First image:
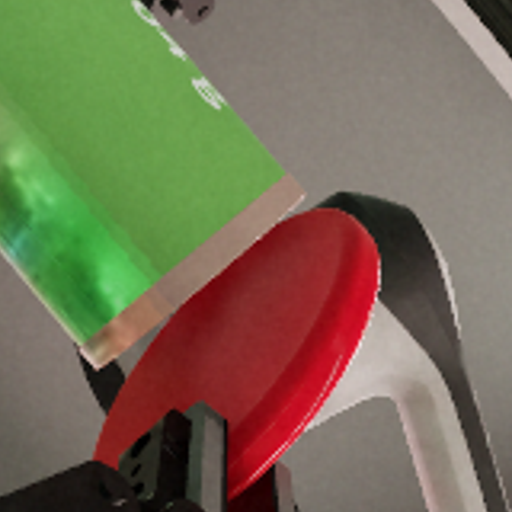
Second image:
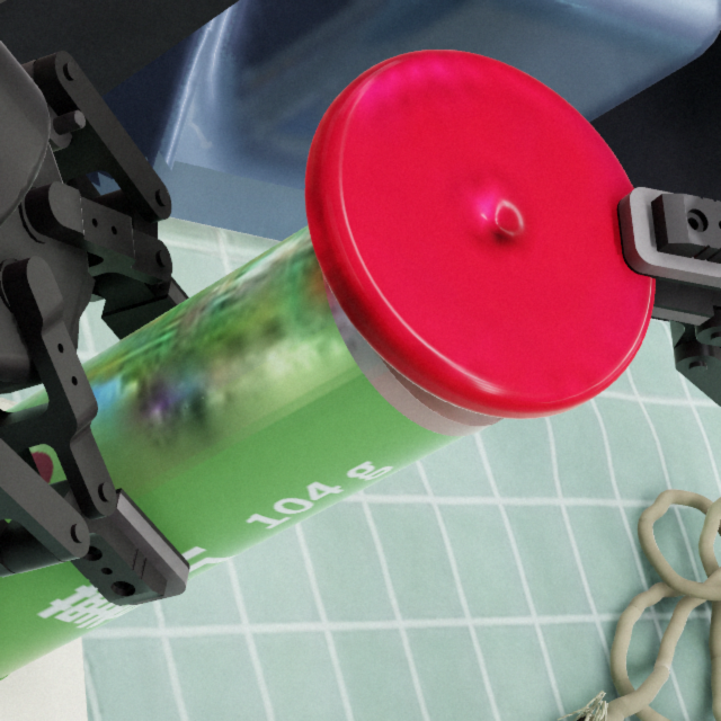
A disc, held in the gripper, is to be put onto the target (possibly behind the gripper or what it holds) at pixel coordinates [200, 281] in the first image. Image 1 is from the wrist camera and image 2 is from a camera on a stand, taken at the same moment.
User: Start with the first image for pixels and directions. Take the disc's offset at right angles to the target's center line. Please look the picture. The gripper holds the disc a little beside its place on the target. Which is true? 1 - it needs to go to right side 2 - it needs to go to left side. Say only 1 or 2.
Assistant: 1
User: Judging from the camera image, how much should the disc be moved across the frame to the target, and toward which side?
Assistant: 10 mm toward the right
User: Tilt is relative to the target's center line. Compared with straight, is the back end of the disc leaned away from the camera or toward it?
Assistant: Away from the camera
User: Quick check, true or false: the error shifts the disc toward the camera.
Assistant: False
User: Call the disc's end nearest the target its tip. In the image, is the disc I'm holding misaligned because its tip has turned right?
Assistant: No
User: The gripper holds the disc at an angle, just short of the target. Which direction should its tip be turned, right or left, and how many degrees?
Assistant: Right, 9 degrees
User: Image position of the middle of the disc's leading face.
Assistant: (208, 349)
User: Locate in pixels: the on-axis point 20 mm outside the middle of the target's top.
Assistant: (252, 342)
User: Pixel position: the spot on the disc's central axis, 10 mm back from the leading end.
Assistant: (236, 372)
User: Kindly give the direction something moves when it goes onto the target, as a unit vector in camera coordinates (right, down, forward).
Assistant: [-0.64, -0.76, -0.08]
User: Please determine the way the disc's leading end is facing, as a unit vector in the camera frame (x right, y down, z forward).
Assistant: [-0.72, -0.62, -0.32]
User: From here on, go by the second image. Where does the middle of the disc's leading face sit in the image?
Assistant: (472, 240)
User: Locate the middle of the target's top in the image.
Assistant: (437, 301)
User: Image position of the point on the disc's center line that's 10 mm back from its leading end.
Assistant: (493, 223)
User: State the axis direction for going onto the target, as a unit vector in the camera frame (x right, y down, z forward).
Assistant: [-0.71, 0.40, 0.59]
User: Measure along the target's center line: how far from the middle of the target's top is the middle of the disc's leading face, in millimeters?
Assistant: 15 mm
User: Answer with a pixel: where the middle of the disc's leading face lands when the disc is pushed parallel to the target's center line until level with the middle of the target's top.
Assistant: (430, 264)
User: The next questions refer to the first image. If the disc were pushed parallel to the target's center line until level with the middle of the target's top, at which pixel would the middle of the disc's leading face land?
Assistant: (171, 305)
